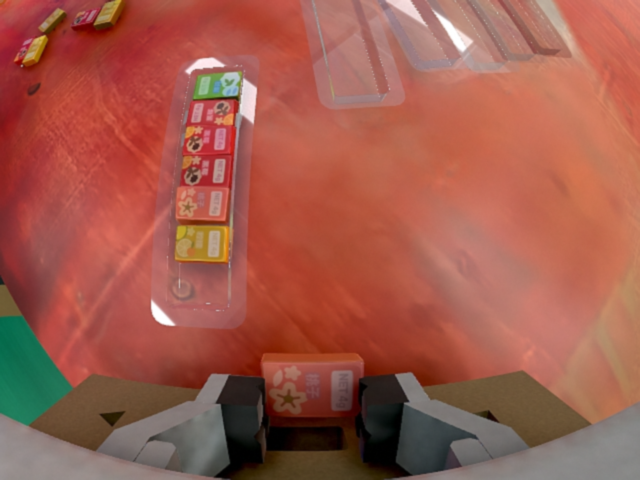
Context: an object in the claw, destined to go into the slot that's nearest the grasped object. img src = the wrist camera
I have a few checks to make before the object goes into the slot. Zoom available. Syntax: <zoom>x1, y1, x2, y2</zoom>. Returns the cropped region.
<zoom>210, 210, 480, 480</zoom>
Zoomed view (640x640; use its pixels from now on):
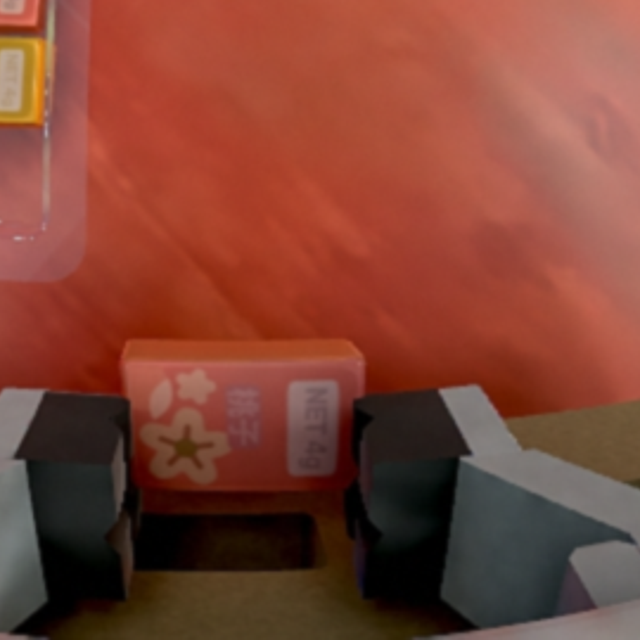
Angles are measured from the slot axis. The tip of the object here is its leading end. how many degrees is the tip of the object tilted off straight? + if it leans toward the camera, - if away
+5°
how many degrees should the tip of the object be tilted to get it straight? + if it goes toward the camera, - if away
-5°
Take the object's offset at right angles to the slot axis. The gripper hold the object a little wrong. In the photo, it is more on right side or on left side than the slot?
Right side
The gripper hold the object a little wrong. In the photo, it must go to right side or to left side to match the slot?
Left side
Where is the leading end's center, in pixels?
(242, 486)
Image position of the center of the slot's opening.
(196, 541)
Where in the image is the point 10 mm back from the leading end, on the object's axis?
(241, 411)
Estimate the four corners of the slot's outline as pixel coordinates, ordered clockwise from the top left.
(79, 509), (319, 511), (329, 568), (62, 565)
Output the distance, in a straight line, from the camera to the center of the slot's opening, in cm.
10.0 cm
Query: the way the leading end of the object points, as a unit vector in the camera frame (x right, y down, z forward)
[0.00, 1.00, 0.00]
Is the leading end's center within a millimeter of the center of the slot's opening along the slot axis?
No
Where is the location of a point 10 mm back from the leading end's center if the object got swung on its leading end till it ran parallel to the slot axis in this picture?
(241, 415)
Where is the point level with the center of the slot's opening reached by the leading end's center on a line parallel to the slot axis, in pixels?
(243, 546)
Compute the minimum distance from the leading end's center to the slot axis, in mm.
5.7 mm
